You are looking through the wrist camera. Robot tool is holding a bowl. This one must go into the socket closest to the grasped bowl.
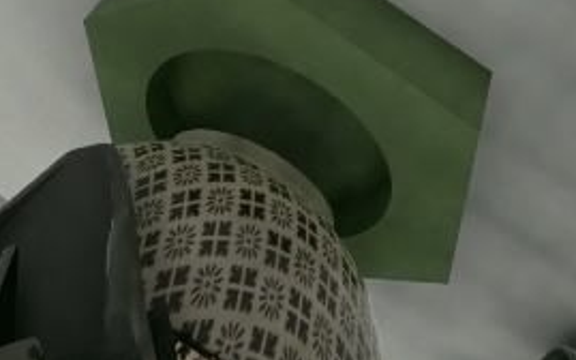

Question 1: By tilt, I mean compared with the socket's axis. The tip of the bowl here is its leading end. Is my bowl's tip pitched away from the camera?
No.

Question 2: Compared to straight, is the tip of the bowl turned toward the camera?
Yes

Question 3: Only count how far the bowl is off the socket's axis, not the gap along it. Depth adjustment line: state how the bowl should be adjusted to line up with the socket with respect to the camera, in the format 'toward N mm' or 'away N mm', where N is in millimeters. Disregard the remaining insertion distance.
toward 10.4 mm

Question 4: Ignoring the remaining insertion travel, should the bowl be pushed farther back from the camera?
No.

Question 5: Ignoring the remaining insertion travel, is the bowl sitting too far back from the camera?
Yes.
